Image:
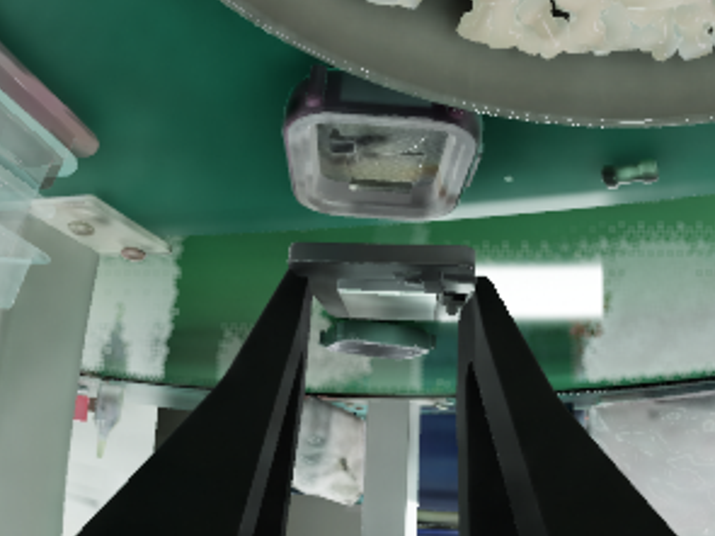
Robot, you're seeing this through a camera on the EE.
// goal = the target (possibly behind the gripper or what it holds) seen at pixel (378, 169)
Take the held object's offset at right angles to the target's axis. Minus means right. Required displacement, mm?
3.6 mm
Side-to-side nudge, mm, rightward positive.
-3.6 mm
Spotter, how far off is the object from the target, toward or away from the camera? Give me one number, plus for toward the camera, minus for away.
+2.2 mm
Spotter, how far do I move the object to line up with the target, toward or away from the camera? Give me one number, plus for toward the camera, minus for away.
-2.2 mm
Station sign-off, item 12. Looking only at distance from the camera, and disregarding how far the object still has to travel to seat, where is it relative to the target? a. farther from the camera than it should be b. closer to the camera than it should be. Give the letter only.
b
